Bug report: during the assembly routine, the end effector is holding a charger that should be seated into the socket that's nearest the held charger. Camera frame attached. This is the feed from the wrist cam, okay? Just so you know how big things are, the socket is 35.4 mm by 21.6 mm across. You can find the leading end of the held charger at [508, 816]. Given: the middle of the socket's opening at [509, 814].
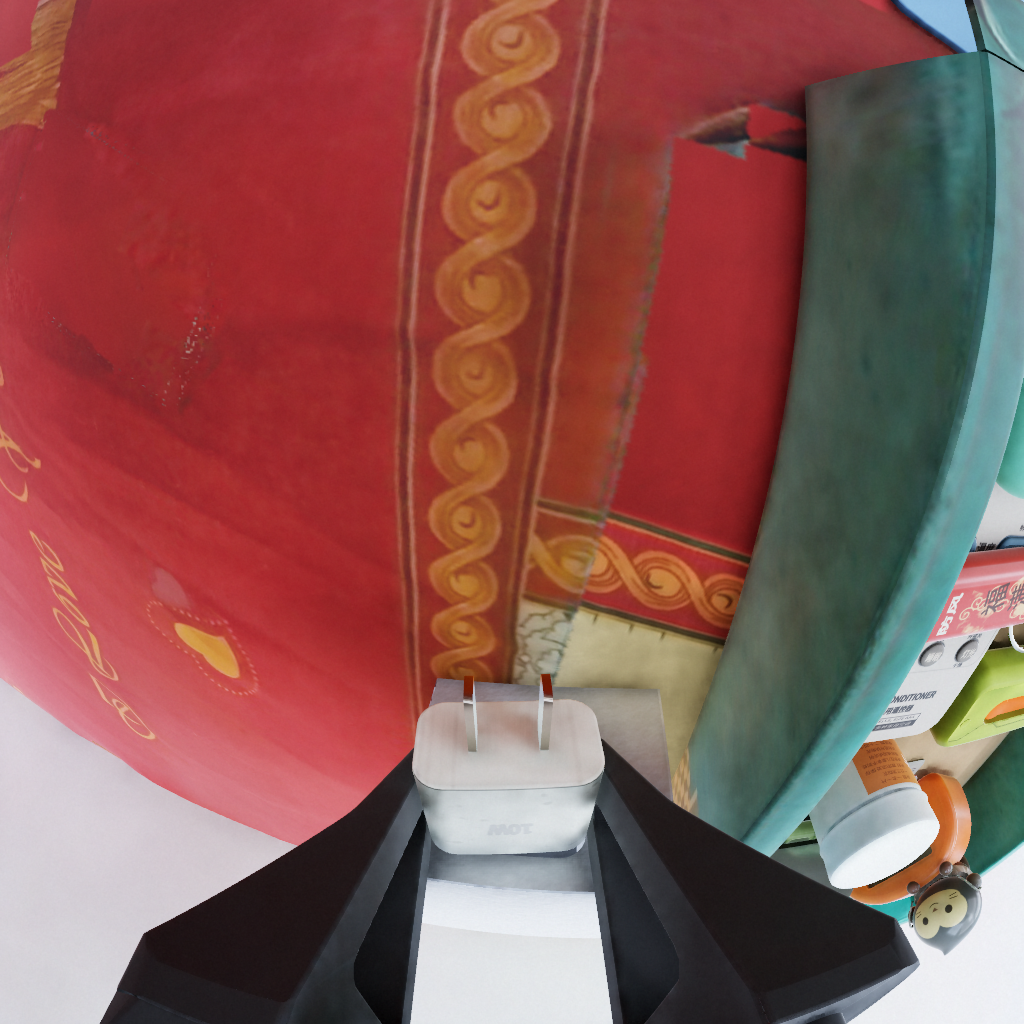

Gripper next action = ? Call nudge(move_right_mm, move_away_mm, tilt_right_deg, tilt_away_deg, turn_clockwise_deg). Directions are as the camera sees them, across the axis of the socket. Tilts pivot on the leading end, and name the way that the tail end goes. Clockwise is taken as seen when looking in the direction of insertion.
nudge(0.2, 1.5, -1, -1, 8)
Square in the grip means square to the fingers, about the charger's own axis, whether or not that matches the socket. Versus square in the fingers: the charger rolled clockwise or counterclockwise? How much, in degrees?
Counterclockwise, 1 degree
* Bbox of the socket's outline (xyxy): [430, 771, 586, 858]
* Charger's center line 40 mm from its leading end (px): [507, 709]
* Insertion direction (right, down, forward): [0.02, 0.87, 0.49]
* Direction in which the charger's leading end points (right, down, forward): [0.00, 0.88, 0.47]
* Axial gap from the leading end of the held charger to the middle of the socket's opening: 2.0 mm
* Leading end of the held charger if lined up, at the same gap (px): [509, 810]
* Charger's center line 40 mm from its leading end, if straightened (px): [502, 713]
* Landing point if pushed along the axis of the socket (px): [508, 819]
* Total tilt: 2 degrees
